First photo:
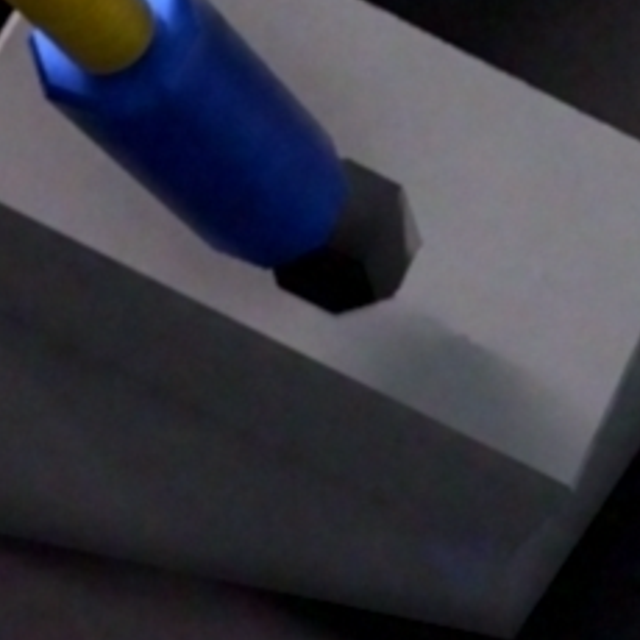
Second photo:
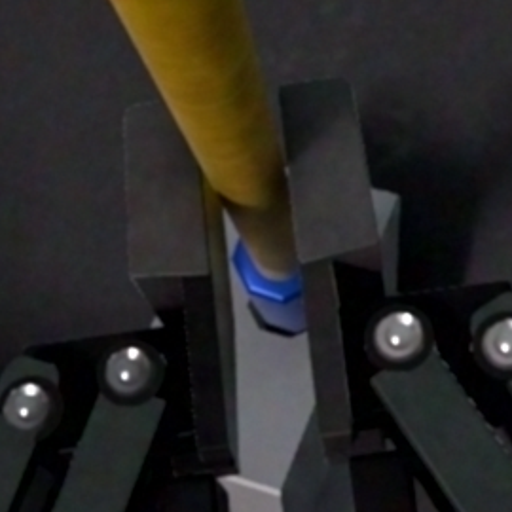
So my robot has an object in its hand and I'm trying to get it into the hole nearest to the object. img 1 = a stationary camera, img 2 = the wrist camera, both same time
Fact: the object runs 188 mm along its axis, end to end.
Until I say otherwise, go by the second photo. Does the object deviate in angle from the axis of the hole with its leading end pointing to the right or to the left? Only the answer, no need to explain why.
Right
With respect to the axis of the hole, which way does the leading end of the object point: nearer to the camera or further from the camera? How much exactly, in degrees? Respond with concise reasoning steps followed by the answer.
If it were straight, the object would be seen about 33° from end-on
It's seen about 8° from end-on
Its rear end leans 33 - 8 = 25° nearer to the camera, so its leading end points further from the camera
Answer: Further, 25°
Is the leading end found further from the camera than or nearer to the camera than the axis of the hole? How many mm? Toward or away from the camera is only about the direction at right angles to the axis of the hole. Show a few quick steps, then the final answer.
The second photo: leading end at x=294, y=291, hole at x=288, y=302
The first photo: leading end at x=277, y=197, hole at x=340, y=235
Let g be the gap along the axis, d the offset away from the second photo's camera, and s the offset to the right in the second photo
s ≈ 1.3 mm
In the second photo it looks 1.8 mm out along the axis: 0.54 g + 0.84 d = 1.8
In the first photo it looks -6.9 mm across the axis (right is positive): 0.93 d + 0.37 s = -6.9
Solving: g = 15.7 mm, d = -7.9 mm
Answer: Nearer, 7.9 mm
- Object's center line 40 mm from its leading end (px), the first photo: x=117, y=37
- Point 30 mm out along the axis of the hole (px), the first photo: x=383, y=142
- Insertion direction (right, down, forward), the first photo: [-0.26, 0.35, 0.90]
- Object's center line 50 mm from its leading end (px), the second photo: x=275, y=244
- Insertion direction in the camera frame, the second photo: [0.03, 0.46, 0.89]
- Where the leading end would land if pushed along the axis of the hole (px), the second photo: x=298, y=336
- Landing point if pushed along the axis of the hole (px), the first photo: x=259, y=244
